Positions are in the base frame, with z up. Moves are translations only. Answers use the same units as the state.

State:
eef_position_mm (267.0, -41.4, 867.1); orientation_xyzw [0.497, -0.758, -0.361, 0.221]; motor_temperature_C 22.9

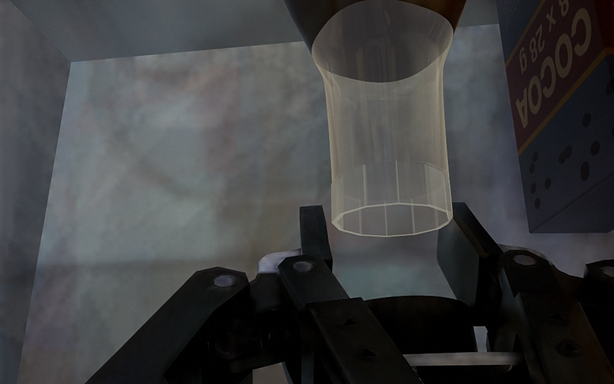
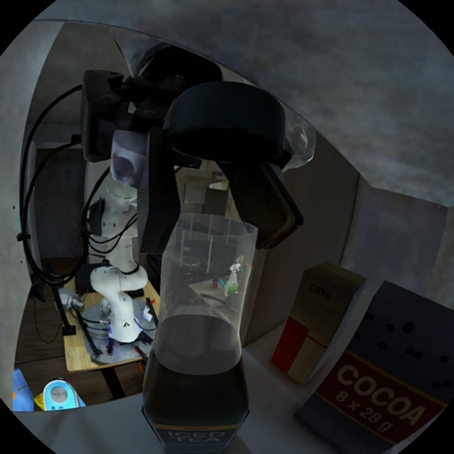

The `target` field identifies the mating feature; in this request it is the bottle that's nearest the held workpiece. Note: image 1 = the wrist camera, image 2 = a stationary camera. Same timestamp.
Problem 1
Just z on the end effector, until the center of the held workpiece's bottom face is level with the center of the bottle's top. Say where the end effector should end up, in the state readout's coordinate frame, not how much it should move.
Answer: (267.0, -41.4, 840.2)
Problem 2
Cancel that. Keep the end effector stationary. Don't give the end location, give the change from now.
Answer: (0.0, 0.0, 0.0)
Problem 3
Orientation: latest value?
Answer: [0.497, -0.758, -0.361, 0.221]
